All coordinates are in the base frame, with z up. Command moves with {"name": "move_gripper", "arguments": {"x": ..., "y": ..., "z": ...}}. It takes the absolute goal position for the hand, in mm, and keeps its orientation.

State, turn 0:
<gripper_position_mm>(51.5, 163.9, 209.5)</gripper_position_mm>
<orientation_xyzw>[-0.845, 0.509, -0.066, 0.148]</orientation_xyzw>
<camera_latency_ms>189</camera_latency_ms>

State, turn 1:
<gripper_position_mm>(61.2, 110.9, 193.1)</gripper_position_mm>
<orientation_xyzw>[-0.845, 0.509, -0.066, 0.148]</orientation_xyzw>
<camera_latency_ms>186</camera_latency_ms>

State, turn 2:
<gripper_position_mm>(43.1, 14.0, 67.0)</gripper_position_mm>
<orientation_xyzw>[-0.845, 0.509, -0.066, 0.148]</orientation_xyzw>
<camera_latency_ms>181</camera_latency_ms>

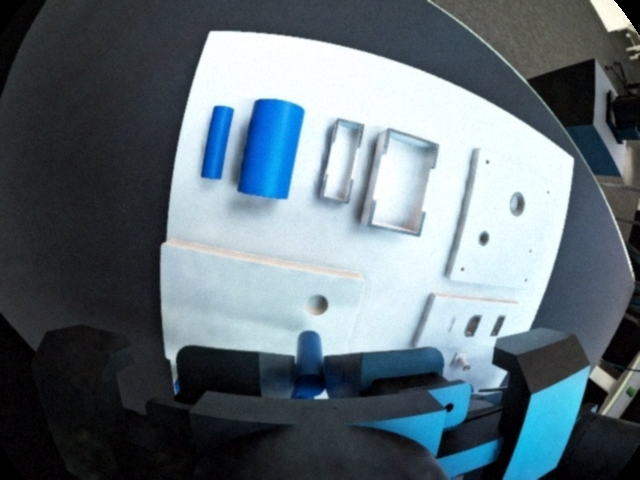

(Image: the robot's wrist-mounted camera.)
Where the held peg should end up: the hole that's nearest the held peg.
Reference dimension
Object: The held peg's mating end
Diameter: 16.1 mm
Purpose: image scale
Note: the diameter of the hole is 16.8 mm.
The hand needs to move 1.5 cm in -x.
{"name": "move_gripper", "arguments": {"x": 28.1, "y": 14.0, "z": 67.0}}

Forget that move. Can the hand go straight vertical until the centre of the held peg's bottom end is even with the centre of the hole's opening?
{"name": "move_gripper", "arguments": {"x": 43.1, "y": 14.0, "z": 47.5}}

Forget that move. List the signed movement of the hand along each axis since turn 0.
(-8.4, -149.9, -142.5)
